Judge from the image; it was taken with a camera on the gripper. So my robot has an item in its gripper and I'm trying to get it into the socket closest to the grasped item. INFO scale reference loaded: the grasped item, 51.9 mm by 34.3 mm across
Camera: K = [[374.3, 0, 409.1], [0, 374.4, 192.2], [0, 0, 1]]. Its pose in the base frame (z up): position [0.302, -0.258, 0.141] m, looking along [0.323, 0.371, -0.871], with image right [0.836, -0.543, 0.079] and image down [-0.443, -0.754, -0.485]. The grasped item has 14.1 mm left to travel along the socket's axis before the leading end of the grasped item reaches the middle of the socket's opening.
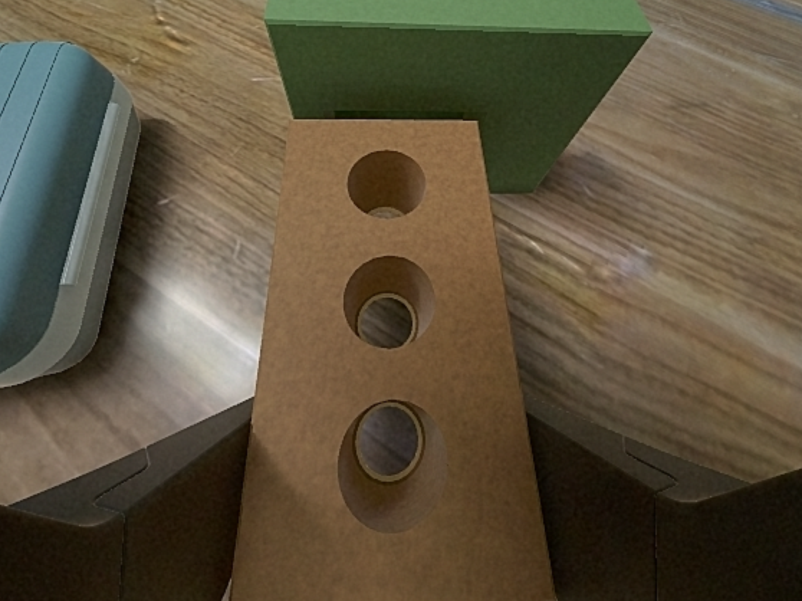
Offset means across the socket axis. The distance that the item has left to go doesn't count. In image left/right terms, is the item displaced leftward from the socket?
Yes

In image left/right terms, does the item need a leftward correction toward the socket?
No

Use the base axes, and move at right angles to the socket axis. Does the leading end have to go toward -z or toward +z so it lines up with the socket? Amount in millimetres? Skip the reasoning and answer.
-z, 14 mm

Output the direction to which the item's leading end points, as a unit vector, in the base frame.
[0.50, 0.86, 0.03]

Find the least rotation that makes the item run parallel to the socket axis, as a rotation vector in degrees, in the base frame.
[-1, 1, 0]

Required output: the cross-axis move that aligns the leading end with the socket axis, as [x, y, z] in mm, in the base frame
[6.5, -3.8, -14.3]

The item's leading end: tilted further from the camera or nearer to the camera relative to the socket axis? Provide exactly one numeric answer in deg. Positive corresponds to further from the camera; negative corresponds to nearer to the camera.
-1.4

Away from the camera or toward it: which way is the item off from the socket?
toward

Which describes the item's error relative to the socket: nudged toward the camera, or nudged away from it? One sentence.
It's nudged toward the camera.
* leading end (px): [384, 153]
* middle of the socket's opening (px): [403, 144]
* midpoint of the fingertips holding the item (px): [382, 413]
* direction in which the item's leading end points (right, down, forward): [-0.05, -0.89, 0.46]
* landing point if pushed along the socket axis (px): [383, 118]
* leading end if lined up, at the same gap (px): [405, 176]
